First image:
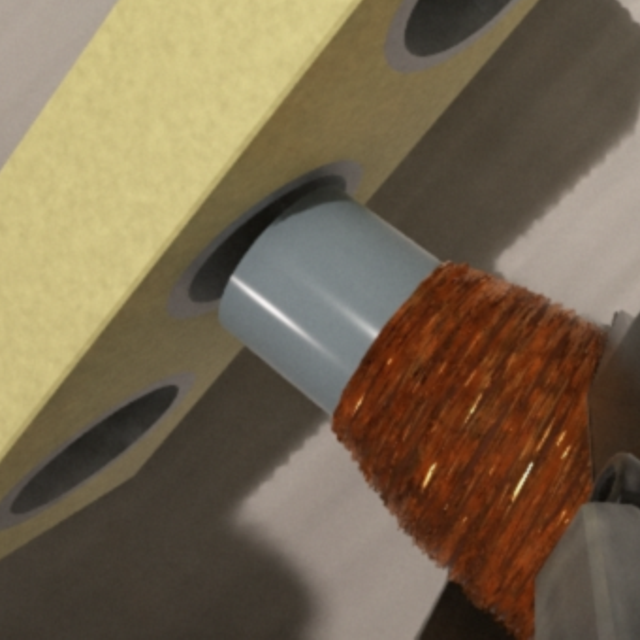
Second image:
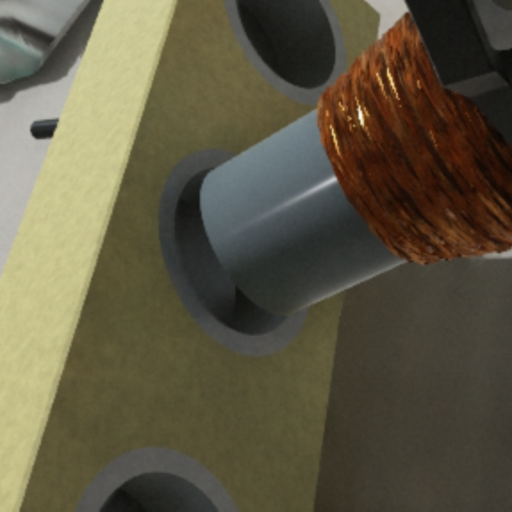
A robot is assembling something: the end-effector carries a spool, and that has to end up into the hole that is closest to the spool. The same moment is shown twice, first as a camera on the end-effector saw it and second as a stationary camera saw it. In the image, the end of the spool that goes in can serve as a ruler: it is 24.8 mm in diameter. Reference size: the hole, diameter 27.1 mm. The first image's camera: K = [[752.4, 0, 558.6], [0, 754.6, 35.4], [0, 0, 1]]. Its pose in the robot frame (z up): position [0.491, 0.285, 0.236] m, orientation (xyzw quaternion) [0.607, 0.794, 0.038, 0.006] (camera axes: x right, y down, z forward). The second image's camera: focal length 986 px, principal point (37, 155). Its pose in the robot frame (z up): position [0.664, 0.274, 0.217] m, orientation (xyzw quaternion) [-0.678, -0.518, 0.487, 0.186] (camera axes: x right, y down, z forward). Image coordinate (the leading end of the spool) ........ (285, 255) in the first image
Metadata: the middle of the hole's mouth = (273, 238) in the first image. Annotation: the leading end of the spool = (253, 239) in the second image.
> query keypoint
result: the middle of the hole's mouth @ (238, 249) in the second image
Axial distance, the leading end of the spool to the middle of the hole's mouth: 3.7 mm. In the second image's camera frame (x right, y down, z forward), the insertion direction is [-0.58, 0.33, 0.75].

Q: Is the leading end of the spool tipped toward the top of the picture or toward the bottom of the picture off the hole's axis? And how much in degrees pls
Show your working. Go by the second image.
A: Leading end at (253, 239)
30 mm back along its center line: (428, 149)
If it were straight, that would be at (422, 178)
The difference has a component of 26.3 px toward the top of the picture
At about 7.56 px/mm, that's 26.3 / 7.56 = 3.5 mm
Its back end leans asin(3.5 / 30) = 7° that way, so its leading end points toward the bottom of the picture
=> 7 degrees down

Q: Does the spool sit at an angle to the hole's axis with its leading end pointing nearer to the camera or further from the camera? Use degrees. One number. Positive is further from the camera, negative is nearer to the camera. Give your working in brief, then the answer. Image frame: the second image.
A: Leading end at (253, 239)
30 mm back along its center line: (428, 149)
If it were straight, that would be at (422, 178)
The difference has a component of 21.8 px further from the camera
At about 3.86 px/mm, that's 21.8 / 3.86 = 5.6 mm
Its back end leans asin(5.6 / 30) = 11° that way, so its leading end points nearer to the camera
=> -11
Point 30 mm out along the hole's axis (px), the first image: (397, 394)
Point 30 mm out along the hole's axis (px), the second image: (401, 190)
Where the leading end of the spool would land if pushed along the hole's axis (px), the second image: (236, 246)
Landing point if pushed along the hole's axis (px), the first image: (271, 237)

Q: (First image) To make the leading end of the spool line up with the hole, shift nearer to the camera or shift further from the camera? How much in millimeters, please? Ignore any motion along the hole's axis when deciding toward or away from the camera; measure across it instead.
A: 0.6 mm further

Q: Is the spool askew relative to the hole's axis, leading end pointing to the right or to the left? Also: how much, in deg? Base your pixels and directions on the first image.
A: 12 degrees left

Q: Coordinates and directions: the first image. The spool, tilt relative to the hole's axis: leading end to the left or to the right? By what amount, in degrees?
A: 12 degrees left
